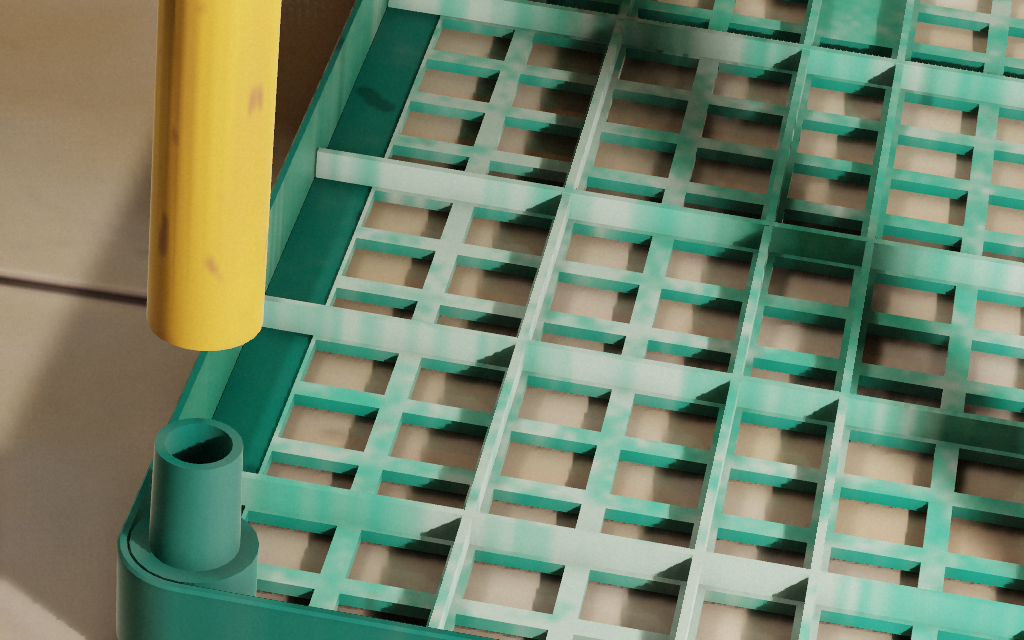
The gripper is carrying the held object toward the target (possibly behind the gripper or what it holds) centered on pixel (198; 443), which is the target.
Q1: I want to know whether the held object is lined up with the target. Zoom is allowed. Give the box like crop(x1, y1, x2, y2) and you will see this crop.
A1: crop(0, 0, 630, 630)
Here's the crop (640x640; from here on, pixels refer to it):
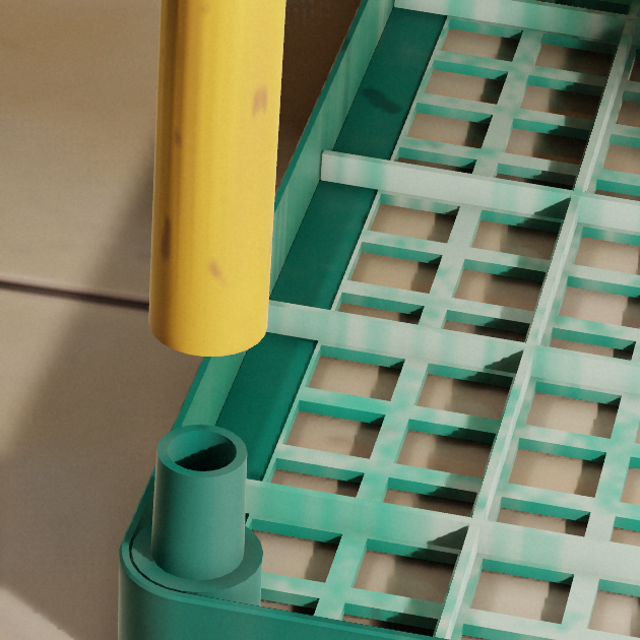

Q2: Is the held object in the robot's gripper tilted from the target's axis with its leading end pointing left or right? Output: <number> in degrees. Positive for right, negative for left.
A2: -0.1

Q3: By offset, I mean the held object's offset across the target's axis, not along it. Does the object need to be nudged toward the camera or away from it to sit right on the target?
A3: Away from it

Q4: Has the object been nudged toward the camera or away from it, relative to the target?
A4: Toward it

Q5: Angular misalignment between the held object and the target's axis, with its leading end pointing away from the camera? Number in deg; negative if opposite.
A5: -1.1
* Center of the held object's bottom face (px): [208, 323]
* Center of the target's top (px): [202, 450]
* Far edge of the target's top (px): [203, 424]
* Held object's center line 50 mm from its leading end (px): [220, 59]
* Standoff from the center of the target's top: 33.7 mm
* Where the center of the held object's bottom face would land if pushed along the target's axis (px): [200, 487]
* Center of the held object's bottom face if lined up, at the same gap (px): [209, 288]
